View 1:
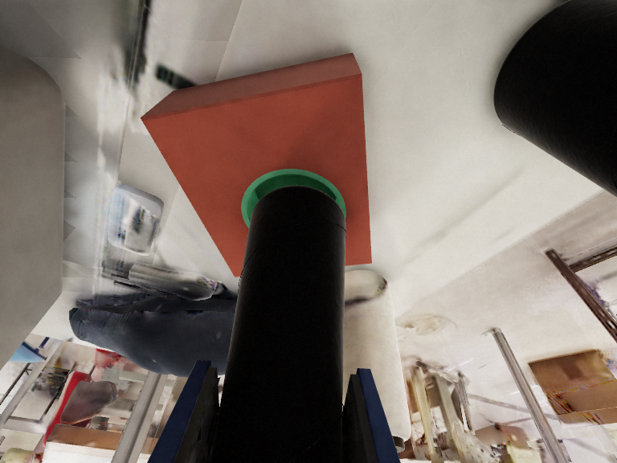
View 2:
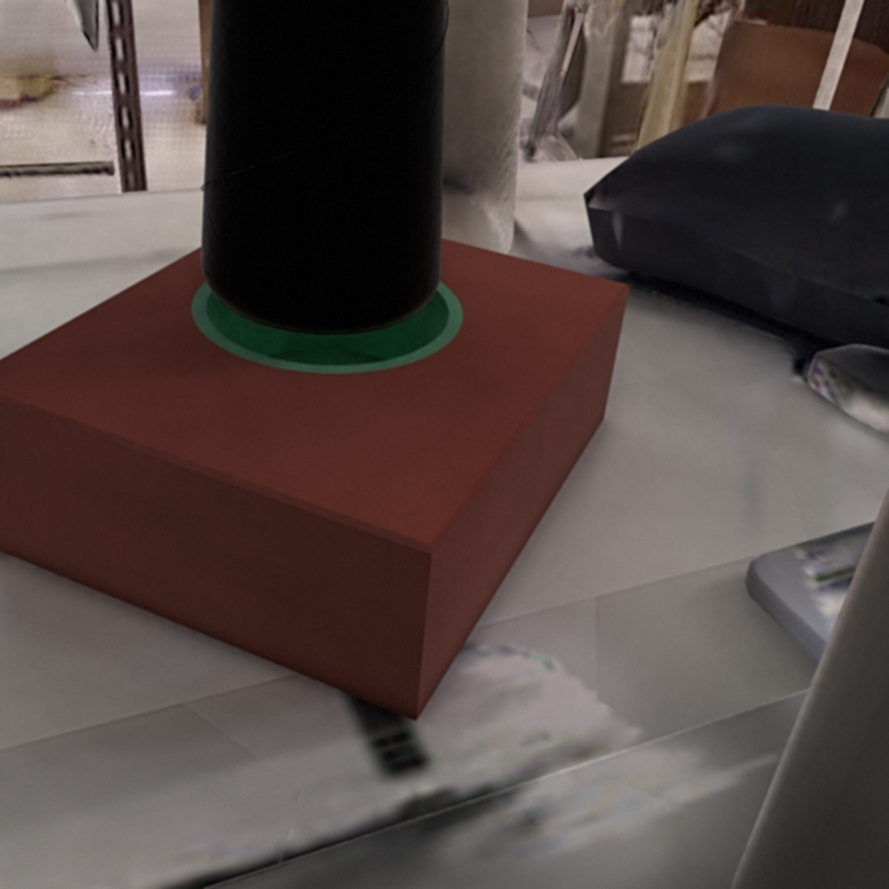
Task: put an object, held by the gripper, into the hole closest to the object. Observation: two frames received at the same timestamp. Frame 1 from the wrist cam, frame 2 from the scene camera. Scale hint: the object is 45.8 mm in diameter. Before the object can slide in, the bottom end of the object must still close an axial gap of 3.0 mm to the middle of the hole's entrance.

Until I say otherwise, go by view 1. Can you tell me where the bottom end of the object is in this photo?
(298, 220)
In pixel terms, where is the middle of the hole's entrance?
(294, 215)
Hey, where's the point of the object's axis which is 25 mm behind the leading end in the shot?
(295, 258)
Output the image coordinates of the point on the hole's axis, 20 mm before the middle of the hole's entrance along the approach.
(291, 243)
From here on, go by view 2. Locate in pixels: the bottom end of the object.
(321, 286)
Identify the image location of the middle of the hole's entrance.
(328, 305)
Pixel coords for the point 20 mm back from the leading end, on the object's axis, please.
(325, 187)
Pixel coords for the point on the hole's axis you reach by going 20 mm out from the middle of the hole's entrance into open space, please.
(330, 207)
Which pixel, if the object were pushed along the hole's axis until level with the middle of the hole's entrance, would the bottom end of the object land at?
(321, 299)
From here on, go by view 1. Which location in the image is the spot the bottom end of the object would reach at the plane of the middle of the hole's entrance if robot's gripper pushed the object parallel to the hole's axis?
(299, 216)
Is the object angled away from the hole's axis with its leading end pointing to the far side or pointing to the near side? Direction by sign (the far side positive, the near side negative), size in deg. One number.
-0.8
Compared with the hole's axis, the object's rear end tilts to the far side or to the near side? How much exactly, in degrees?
0.8° to the far side
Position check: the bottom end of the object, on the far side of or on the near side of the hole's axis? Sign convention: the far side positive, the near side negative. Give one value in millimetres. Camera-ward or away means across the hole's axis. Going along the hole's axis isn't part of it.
+1
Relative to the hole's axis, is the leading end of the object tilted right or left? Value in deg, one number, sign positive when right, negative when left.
+0.6
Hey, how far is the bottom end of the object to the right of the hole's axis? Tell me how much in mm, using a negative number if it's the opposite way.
+3
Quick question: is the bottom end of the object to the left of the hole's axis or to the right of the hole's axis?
Right
